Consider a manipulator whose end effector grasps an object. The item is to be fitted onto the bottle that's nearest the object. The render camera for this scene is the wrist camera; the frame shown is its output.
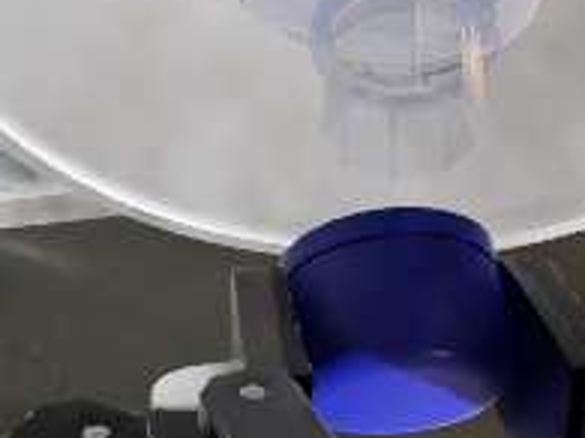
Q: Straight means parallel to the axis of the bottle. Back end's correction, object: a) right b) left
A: b
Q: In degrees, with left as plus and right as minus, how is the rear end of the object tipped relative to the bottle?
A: -7°
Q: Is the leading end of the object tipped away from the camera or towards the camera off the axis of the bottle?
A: towards
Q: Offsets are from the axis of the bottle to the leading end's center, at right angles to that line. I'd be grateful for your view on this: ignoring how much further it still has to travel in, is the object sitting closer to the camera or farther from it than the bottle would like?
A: closer
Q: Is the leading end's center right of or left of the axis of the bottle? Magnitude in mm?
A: left, 2.7 mm
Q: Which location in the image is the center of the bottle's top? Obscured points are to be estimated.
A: (403, 138)
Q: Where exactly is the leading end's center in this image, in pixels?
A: (384, 263)
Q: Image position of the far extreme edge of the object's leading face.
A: (384, 309)
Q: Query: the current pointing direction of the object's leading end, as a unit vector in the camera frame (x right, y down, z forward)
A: [-0.05, -0.89, 0.46]
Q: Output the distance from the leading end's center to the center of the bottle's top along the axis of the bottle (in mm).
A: 26.0 mm
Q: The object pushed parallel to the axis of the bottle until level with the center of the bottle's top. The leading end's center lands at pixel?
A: (386, 123)
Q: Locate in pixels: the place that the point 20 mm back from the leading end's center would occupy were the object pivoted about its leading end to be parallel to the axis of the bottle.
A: (383, 385)
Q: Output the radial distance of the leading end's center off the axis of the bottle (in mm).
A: 4.6 mm
